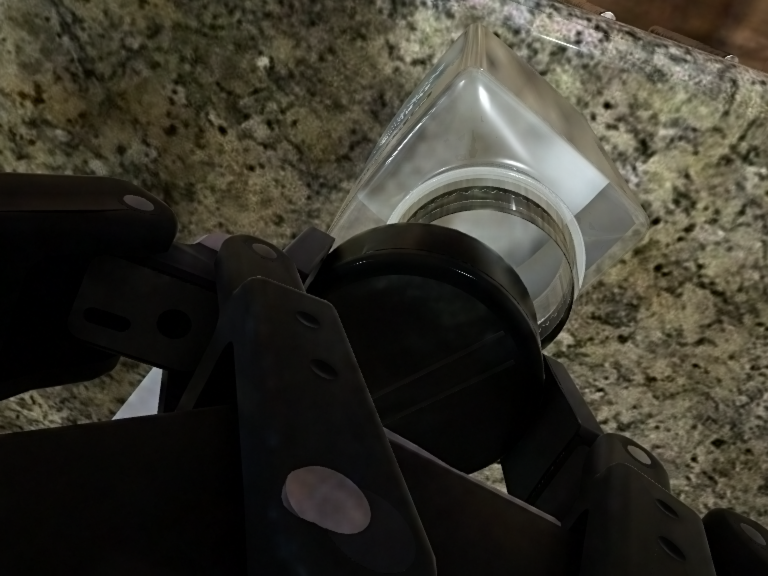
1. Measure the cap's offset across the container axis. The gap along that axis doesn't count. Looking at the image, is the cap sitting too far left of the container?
Yes

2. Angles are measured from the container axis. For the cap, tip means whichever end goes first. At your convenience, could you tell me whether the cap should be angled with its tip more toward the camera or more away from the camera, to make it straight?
Toward

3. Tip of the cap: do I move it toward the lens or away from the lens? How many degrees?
Toward the lens, 4°

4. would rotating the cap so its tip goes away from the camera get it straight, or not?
no

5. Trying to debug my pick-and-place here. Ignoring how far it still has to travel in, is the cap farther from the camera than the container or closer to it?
Farther

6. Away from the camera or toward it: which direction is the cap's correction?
Toward the camera.
